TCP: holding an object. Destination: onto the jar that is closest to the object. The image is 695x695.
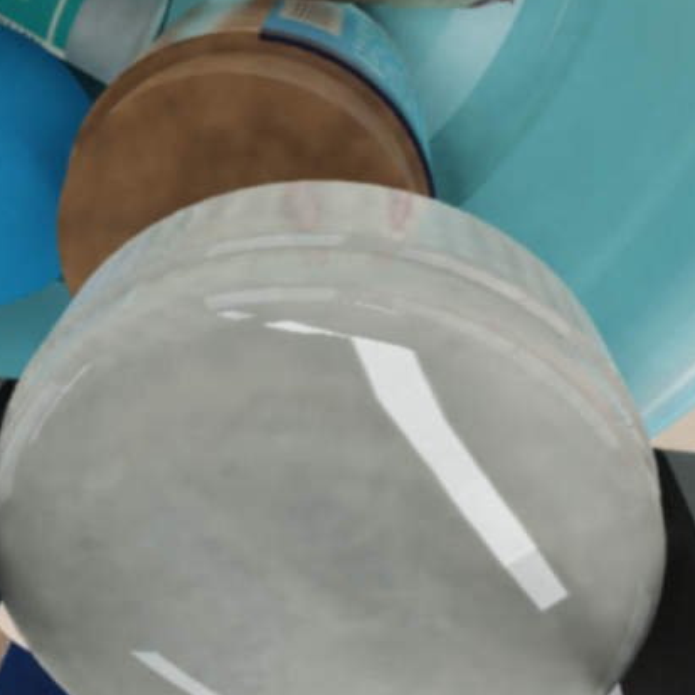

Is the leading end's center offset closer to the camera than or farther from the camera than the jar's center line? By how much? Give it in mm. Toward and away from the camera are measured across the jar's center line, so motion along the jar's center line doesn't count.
0.4 mm farther
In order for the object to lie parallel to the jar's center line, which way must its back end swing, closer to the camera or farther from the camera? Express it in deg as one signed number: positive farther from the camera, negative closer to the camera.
3
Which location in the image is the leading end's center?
[319, 456]
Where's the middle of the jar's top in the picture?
[235, 260]
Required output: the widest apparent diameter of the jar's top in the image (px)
370
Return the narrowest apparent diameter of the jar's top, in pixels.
330
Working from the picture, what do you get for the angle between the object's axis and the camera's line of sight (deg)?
37
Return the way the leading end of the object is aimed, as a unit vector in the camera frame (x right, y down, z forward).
[0.12, -0.50, 0.86]
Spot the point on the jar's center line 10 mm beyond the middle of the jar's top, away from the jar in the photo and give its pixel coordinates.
[226, 288]
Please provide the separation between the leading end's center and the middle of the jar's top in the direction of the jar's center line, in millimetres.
46.1
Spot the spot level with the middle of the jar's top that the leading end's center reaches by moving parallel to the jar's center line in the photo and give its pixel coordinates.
[336, 283]
